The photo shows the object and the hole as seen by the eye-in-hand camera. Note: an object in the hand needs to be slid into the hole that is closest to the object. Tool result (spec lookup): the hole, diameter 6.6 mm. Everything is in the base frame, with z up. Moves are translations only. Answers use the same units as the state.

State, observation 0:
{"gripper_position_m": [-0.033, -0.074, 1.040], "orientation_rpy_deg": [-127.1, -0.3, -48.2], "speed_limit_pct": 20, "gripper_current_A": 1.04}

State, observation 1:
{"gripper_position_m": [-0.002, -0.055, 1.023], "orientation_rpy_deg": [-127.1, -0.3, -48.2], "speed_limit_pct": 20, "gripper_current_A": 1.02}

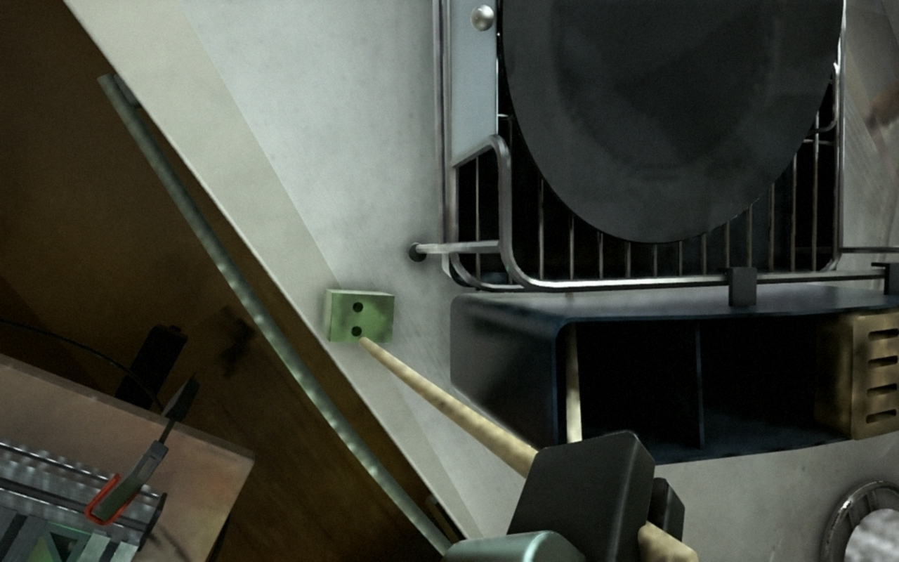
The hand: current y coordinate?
-0.055

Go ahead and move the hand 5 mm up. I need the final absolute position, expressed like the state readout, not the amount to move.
[-0.002, -0.055, 1.028]

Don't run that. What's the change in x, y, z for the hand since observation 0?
[0.031, 0.019, -0.017]
